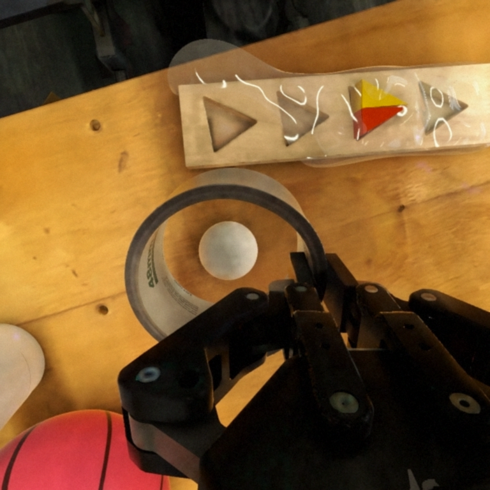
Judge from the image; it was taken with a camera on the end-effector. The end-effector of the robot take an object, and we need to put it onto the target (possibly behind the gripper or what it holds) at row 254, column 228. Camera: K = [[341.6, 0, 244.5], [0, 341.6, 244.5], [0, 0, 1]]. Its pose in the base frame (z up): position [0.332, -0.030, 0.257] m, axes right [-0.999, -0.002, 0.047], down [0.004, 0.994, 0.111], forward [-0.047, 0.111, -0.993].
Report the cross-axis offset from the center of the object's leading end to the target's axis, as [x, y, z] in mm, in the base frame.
[0.5, 7.5, 0.0]
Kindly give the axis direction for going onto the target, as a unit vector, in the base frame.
[0.00, 0.00, -1.00]
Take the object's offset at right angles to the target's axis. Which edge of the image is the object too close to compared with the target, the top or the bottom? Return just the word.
top
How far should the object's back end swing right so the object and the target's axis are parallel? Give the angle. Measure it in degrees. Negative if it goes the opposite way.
3
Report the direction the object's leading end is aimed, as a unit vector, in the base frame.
[-0.06, -0.24, -0.97]
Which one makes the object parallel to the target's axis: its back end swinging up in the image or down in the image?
Up
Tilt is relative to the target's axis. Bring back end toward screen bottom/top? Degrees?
Toward screen top, 14°
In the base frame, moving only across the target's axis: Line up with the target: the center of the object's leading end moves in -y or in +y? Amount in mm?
+y, 8 mm
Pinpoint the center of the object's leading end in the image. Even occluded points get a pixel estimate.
(229, 245)
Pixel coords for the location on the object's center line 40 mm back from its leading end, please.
(224, 274)
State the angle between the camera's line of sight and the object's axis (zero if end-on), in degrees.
21 deg
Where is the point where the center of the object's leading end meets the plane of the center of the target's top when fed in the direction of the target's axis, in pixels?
(229, 242)
